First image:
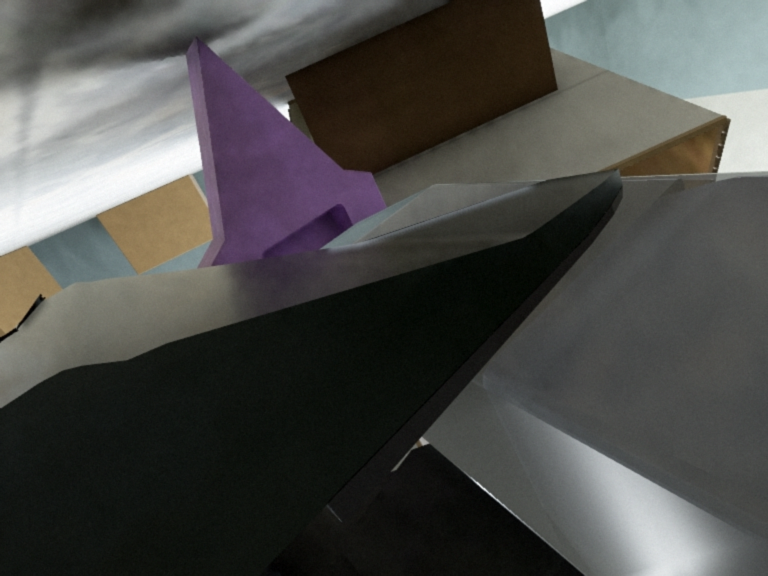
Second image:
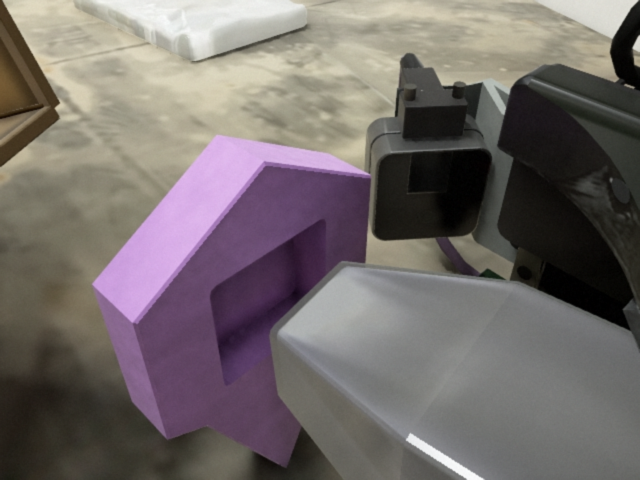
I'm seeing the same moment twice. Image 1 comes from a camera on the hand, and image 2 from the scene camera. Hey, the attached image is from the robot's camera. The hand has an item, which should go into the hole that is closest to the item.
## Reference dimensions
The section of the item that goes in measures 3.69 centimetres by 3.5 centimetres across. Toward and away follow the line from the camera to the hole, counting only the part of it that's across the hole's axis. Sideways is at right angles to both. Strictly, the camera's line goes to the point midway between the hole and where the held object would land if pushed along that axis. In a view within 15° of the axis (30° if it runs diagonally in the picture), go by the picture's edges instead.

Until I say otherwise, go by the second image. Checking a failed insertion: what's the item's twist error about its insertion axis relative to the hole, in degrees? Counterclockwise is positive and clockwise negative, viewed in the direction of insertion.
3°
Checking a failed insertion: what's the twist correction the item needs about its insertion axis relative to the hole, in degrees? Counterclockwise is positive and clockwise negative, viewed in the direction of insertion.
-3°
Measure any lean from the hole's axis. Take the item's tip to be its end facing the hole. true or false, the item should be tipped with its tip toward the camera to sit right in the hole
false
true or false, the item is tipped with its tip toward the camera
true
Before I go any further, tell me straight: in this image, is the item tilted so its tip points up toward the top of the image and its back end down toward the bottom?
No
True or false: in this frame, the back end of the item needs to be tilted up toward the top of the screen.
False
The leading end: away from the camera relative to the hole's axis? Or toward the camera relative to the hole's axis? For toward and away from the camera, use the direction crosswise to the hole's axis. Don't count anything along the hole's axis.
Toward
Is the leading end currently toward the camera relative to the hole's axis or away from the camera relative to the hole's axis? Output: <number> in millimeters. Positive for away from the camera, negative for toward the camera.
-2
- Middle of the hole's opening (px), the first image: (325, 267)
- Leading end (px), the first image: (347, 272)
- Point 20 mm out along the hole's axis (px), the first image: (350, 271)
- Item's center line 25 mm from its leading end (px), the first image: (379, 284)
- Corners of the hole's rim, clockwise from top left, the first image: (259, 253), (341, 201), (379, 278), (309, 333)
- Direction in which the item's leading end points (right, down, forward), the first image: [-0.51, -0.19, 0.84]
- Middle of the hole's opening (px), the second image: (275, 302)
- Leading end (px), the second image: (311, 328)
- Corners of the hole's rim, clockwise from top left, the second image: (208, 290), (326, 215), (325, 312), (225, 388)
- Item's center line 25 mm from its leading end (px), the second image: (390, 375)
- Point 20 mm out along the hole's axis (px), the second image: (326, 340)
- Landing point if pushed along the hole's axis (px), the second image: (272, 300)
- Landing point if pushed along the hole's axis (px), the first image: (329, 269)
